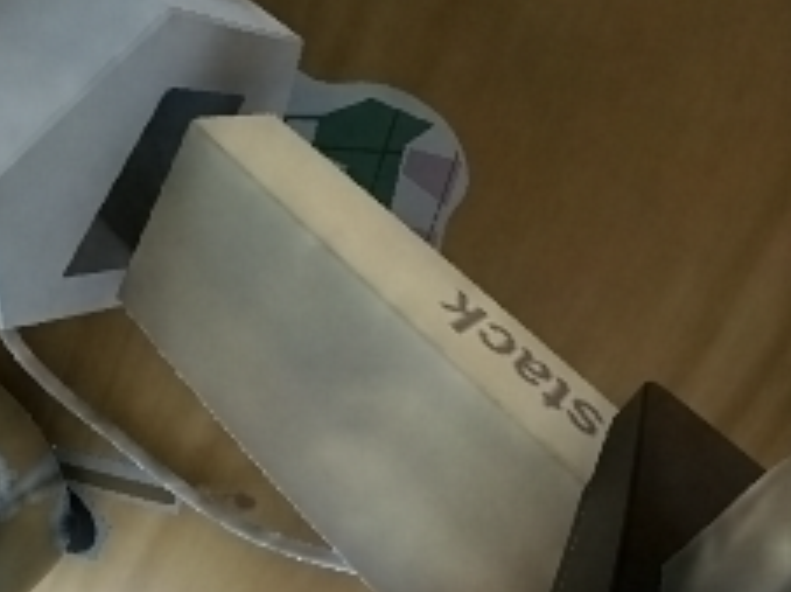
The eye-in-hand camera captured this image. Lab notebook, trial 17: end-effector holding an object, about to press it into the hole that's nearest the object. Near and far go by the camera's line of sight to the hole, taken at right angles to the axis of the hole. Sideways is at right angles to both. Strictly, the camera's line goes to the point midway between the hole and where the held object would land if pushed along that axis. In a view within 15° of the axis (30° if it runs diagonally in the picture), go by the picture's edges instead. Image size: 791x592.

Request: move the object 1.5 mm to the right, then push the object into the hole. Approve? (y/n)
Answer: No. That move goes the wrong way. Tilt the object's back end 5° further from the camera, pivoting on its leading end. Turn it 8° clockwise, as seen from its back end. Shift the object 1.5 mm to the left. Then guide it straight in.
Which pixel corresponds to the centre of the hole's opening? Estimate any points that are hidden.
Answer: [154, 187]
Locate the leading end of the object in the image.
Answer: [191, 206]
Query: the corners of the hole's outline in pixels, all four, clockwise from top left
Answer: [167, 86], [247, 95], [143, 264], [60, 278]
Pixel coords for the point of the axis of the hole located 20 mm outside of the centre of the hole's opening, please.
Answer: [274, 310]
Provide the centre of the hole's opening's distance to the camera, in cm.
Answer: 8.4 cm
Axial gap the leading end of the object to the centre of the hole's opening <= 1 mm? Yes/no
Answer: No
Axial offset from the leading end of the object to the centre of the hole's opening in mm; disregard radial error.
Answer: 4.9 mm
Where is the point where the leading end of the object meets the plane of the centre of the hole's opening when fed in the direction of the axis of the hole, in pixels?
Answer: [164, 179]
